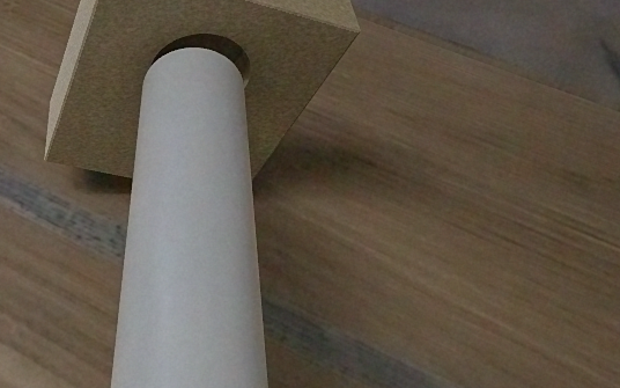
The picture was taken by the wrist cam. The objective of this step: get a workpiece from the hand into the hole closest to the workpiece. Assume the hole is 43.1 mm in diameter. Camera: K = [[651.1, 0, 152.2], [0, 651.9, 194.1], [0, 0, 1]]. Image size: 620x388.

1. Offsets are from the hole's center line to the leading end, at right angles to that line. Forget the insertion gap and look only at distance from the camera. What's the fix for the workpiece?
Move it away from the camera.

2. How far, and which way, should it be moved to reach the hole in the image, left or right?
3.4 mm right

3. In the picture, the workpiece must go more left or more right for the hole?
More right

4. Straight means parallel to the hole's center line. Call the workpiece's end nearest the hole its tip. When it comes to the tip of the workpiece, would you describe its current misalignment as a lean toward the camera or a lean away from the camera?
Away

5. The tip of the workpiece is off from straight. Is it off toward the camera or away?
away

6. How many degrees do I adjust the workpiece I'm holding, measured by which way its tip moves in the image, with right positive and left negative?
-3°

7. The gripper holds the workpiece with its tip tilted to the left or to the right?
The tip is tilted to the right.
